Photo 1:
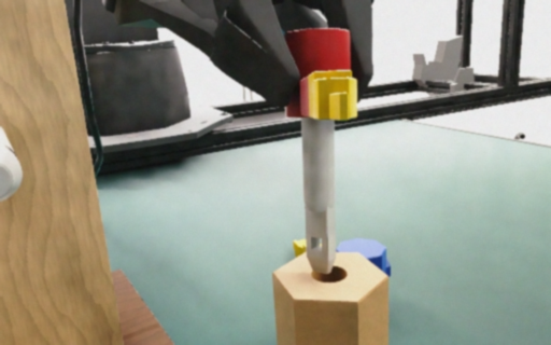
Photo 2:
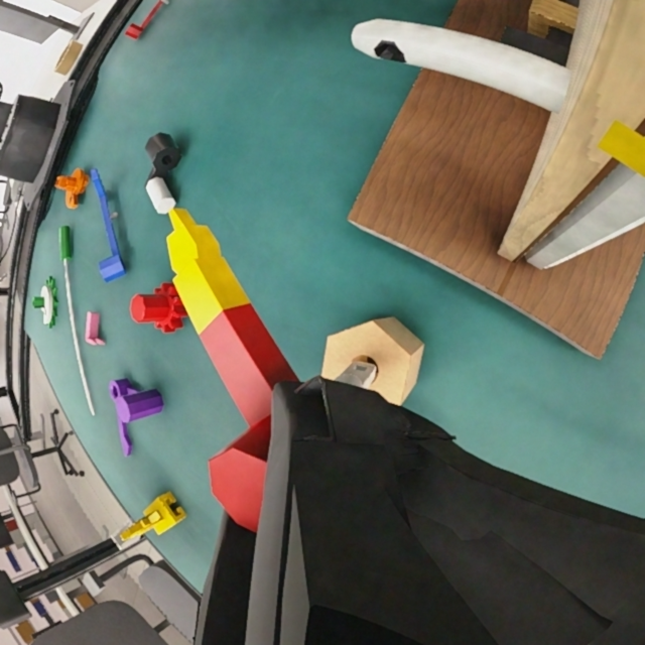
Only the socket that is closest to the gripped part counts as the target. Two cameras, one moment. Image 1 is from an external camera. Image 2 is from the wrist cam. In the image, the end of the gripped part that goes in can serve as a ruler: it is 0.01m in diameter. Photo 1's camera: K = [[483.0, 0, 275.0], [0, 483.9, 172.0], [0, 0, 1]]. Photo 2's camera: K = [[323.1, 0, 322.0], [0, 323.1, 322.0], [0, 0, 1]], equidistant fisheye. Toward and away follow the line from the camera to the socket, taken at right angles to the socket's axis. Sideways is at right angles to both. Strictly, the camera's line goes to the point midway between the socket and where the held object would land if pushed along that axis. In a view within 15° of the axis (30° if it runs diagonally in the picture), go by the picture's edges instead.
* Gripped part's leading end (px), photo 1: (321, 271)
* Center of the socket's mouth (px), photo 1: (329, 273)
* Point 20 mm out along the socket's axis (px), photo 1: (327, 215)
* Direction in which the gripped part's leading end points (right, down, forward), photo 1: [0.04, 0.99, 0.14]
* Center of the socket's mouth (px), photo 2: (363, 370)
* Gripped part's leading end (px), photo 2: (366, 365)
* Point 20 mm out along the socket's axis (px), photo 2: (343, 382)
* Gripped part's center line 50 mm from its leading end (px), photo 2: (310, 433)
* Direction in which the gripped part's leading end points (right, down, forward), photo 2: [0.37, -0.19, 0.91]
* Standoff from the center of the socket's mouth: 1.4 mm
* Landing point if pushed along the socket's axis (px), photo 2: (367, 365)
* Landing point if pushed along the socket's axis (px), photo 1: (321, 275)
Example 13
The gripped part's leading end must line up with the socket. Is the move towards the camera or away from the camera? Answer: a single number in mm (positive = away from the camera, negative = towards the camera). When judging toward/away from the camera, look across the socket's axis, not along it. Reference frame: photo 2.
2.6
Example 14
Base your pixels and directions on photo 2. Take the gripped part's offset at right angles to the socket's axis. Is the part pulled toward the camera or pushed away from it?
pulled
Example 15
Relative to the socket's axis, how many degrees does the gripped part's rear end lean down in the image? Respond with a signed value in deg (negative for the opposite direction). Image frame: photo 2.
8
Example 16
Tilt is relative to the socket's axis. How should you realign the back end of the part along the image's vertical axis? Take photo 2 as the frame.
Tilt it up
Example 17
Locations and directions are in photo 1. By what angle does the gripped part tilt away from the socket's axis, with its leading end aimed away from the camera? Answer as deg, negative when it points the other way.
-8
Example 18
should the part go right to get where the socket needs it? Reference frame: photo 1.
yes
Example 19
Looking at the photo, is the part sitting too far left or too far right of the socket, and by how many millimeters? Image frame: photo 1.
Too far left, 2.4 mm
